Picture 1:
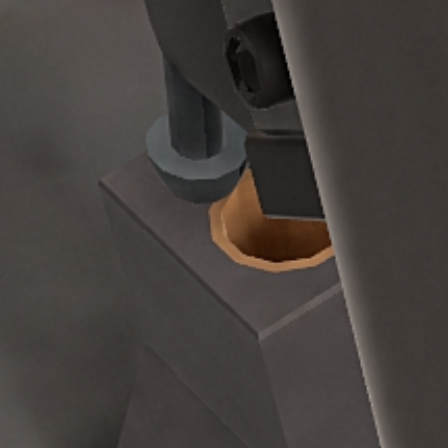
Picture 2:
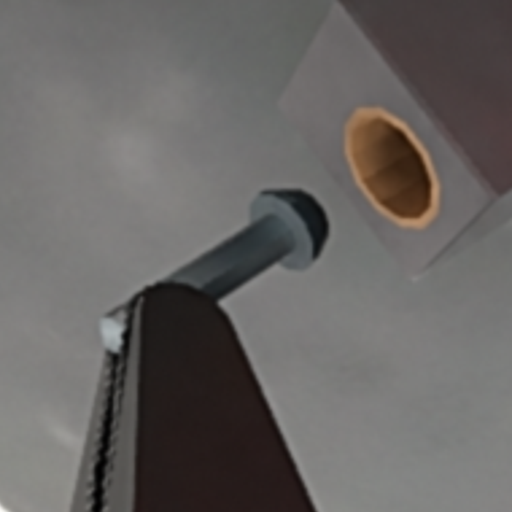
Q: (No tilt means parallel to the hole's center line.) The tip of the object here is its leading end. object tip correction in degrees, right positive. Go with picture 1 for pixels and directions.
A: 7
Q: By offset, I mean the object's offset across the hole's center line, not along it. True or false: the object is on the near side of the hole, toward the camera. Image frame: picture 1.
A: True
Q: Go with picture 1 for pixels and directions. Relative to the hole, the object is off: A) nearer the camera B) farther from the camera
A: A
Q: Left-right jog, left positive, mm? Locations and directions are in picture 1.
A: -5.2 mm
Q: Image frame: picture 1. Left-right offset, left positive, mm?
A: 5.2 mm
